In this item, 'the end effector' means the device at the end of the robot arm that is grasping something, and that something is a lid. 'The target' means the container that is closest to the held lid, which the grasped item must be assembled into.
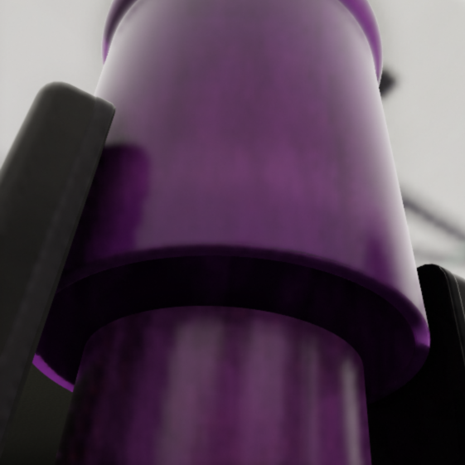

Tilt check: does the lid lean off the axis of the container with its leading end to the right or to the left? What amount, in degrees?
1° right

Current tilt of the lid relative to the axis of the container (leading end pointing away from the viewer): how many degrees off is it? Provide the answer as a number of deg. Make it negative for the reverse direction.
-1

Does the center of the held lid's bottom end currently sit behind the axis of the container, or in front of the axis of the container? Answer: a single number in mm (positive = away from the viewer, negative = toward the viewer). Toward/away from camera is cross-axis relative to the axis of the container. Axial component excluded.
0.0
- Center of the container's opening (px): [226, 361]
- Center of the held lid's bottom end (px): [224, 371]
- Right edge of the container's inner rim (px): [408, 368]
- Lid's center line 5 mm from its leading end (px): [220, 420]
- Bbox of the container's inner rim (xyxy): [32, 257, 414, 422]
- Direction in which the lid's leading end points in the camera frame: [0.03, -0.77, 0.63]
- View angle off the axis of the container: 66°
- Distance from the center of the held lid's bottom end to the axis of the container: 0.2 mm
